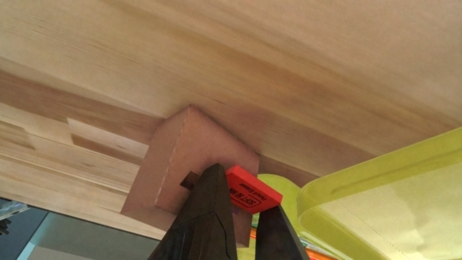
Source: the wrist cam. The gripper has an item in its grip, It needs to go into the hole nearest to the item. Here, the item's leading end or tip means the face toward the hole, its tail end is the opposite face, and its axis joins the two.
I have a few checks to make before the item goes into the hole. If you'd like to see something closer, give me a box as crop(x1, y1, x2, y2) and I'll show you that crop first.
crop(140, 100, 300, 260)
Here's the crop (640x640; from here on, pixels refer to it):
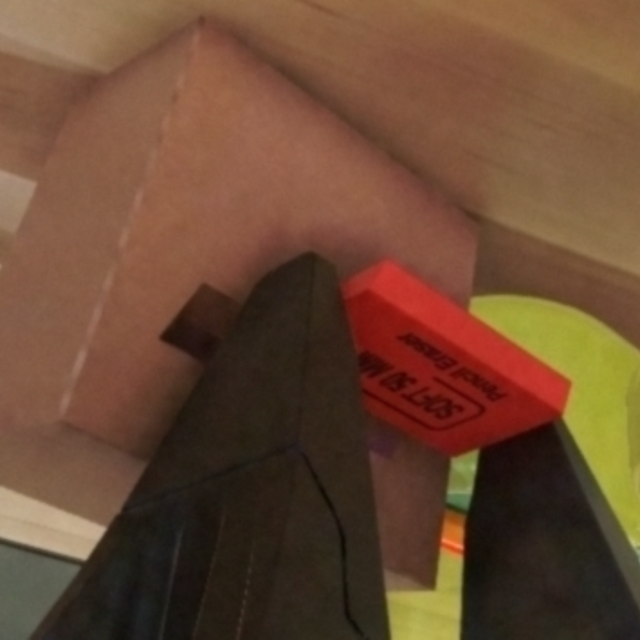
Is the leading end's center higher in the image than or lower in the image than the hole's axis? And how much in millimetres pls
lower, 4.0 mm
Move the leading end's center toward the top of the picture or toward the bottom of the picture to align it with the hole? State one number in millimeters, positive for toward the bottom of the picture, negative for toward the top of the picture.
-4.0
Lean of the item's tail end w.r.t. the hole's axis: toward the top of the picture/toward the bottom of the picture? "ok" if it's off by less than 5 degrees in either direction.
up
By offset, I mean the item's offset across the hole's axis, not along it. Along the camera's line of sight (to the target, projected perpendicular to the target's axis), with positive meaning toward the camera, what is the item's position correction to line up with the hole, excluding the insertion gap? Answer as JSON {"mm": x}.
{"mm": 10.6}
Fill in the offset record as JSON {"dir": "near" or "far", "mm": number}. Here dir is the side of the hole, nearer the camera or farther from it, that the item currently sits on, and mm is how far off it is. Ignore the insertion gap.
{"dir": "far", "mm": 10.6}
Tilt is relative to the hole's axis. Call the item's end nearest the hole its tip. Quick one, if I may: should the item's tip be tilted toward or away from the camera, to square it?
Away
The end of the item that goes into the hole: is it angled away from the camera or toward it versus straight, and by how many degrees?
Toward the camera, 6°
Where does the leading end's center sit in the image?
(371, 390)
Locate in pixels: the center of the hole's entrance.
(301, 375)
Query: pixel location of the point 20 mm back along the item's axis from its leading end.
(480, 340)
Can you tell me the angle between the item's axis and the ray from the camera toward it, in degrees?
53 degrees
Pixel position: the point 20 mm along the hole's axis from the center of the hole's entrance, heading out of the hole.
(408, 351)
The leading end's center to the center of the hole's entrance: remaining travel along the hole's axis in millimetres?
2.4 mm
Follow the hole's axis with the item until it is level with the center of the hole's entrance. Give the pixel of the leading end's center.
(359, 392)
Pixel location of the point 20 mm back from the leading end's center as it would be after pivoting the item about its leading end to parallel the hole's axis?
(480, 368)
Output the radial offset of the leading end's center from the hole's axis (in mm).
11.3 mm
